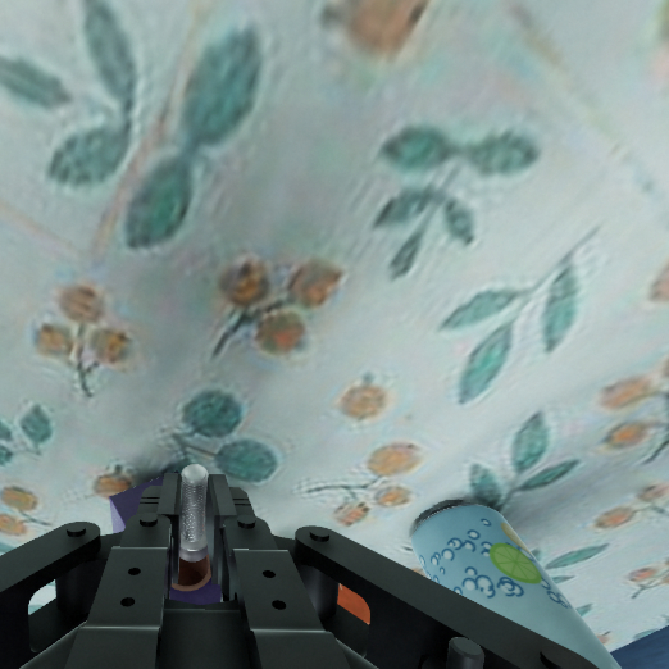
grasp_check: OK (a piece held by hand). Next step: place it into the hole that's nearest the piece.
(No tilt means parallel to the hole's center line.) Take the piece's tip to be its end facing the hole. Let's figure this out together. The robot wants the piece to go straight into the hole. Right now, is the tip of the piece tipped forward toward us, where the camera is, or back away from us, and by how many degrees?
Back away from us, 7 degrees.
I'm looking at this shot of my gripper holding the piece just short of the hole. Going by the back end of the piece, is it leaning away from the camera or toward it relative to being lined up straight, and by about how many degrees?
Toward the camera, 7°
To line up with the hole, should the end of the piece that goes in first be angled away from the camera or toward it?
toward
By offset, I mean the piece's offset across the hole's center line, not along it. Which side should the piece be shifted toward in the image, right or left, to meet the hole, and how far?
Left, 2.3 mm
